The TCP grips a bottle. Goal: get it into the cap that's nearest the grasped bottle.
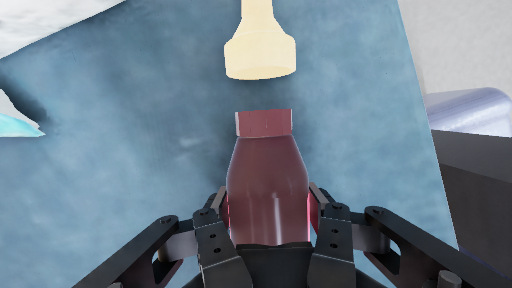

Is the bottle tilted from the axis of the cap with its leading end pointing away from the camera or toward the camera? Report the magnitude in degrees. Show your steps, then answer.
Leading end at (263, 110)
50 mm back along its center line: (267, 183)
If it were straight, that would be at (267, 183)
The difference has a component of 0.6 px toward the camera
At about 0.52 px/mm, that's 0.6 / 0.52 = 1.2 mm
Its back end leans asin(1.2 / 50) = 1° that way, so its leading end points away from the camera
Final answer: away, 1°

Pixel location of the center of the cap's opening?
(261, 73)

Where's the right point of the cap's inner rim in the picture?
(292, 71)

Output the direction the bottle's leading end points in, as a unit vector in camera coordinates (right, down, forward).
[-0.06, -0.99, -0.14]

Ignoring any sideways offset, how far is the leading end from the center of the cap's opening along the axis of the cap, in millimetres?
22.9 mm

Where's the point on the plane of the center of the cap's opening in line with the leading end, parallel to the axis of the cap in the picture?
(261, 74)

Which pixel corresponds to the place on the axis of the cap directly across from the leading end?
(263, 110)

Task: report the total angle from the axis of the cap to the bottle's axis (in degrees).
2°
